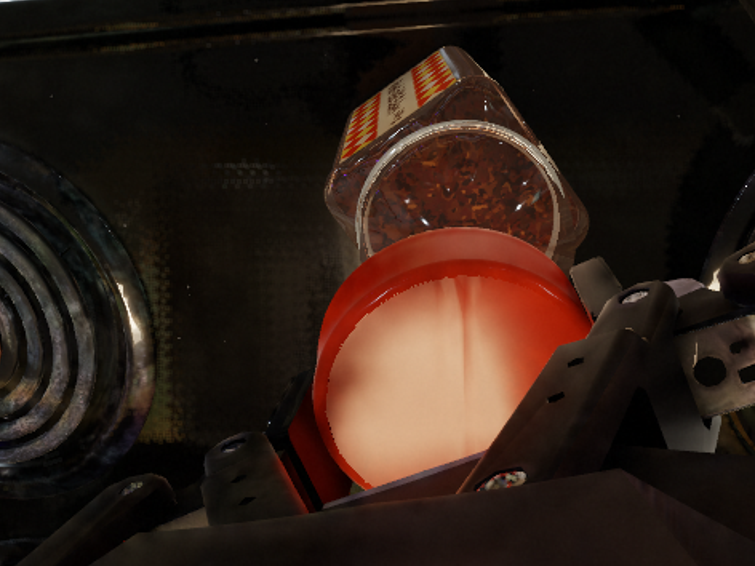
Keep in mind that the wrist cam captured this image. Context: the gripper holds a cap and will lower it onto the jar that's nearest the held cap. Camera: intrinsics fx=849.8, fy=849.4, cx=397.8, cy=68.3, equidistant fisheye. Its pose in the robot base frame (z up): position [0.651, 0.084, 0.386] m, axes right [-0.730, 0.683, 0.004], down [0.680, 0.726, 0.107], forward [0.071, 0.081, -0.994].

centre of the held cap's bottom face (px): [454, 353]
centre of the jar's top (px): [469, 250]
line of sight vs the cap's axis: 26°
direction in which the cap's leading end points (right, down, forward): [-0.01, -0.11, 0.99]
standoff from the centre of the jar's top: 24.7 mm
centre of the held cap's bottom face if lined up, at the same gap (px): [479, 288]
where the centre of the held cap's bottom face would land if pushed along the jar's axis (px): [447, 309]
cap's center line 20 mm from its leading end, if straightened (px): [461, 398]

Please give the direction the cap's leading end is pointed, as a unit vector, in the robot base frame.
[0.01, 0.00, -1.00]

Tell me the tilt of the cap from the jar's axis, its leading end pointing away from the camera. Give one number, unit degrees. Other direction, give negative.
0

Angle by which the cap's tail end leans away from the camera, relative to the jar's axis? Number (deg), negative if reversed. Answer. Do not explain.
0

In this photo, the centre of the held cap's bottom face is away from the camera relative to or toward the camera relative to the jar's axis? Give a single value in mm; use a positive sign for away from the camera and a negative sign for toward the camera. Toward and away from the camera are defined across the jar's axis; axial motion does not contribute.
13.3

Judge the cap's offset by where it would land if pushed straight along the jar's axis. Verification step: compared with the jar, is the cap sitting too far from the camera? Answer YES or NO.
YES

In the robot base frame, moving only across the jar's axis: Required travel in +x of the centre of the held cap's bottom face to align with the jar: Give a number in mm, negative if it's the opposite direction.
-13.5
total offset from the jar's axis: 15.4 mm
